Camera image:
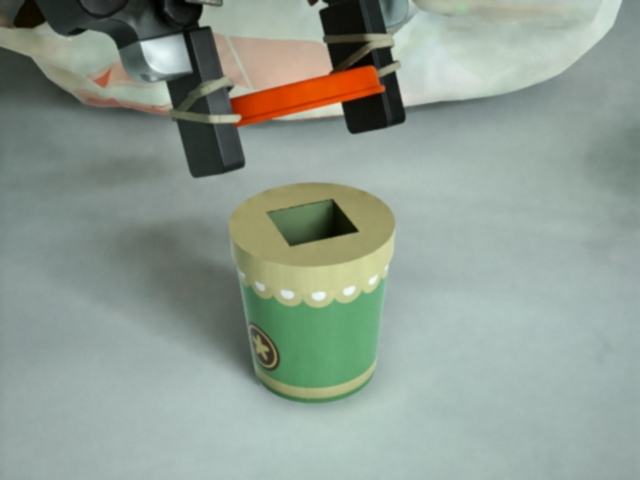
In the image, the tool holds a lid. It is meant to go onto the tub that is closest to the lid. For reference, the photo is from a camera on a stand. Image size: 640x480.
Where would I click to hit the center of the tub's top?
x=311, y=221
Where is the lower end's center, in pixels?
x=294, y=112
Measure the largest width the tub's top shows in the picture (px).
165
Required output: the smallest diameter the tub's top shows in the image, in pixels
83
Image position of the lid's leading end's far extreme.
x=302, y=109
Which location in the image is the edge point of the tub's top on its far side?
x=310, y=182
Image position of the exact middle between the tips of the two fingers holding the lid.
x=305, y=159
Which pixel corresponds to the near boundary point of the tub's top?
x=313, y=267
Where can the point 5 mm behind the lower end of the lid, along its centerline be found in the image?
x=289, y=95
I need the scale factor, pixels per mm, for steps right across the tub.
3.6
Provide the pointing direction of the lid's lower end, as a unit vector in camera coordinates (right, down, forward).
[0.23, 0.96, 0.13]
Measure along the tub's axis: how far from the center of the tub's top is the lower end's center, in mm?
27.0 mm
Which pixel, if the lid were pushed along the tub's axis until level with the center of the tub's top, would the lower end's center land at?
x=296, y=197
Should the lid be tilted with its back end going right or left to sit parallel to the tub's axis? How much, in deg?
12° right
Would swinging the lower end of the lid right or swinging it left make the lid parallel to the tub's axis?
left
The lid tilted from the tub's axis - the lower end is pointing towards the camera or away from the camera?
towards
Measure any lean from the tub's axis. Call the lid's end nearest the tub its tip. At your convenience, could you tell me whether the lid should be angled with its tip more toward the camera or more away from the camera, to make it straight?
Away
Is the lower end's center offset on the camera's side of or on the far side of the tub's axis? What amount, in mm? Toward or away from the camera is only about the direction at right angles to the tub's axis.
14.1 mm to the far side
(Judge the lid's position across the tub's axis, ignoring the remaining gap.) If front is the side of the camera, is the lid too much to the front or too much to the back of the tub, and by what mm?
Too much to the back, 14.1 mm.
